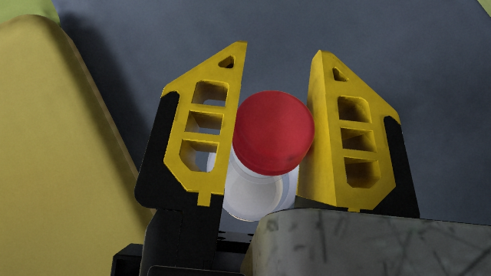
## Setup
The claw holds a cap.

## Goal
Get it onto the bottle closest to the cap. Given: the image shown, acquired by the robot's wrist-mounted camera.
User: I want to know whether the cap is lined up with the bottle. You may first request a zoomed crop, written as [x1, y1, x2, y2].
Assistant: [170, 60, 320, 210]
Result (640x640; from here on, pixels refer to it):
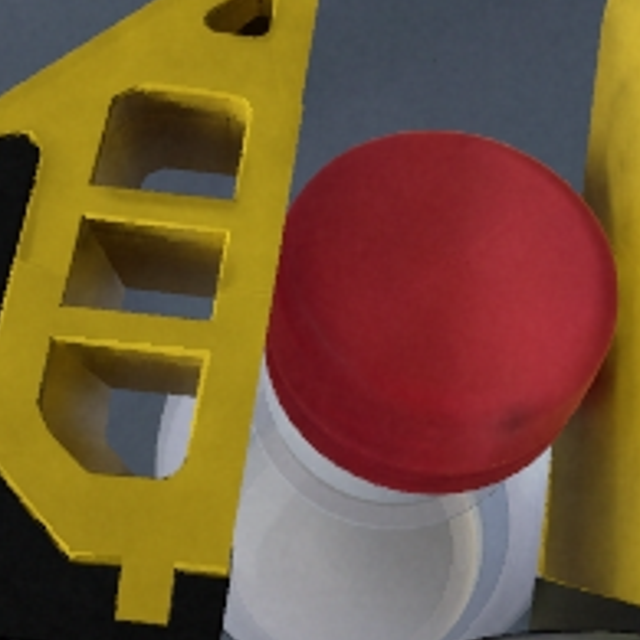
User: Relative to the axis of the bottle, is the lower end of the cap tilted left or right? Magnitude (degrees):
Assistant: left, 5°
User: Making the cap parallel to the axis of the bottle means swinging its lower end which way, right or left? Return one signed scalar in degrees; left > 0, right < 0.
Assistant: -5
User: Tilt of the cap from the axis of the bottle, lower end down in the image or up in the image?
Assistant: down
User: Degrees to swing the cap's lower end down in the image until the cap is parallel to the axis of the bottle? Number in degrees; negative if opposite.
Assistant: -15
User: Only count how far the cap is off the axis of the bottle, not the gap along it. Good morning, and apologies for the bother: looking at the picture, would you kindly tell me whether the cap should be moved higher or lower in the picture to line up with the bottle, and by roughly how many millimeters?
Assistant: Higher, by 1 mm
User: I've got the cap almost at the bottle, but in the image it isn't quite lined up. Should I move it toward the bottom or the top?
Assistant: top
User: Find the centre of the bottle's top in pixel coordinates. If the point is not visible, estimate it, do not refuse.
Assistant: (401, 354)
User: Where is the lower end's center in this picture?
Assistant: (422, 349)
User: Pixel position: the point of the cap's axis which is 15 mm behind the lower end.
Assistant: (449, 270)
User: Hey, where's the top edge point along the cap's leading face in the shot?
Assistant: (413, 215)
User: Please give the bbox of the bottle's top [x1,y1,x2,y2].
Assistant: [263, 223, 539, 491]
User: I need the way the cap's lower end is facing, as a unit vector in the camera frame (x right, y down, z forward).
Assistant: [-0.10, 0.48, 0.87]
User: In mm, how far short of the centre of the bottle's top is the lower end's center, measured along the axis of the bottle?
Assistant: Can't tell exactly when looking along the axis: roughly 0 to 15 mm. A side view would help.
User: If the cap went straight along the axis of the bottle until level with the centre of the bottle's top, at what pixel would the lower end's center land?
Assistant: (417, 361)
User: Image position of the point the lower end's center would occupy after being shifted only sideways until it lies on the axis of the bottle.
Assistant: (405, 341)
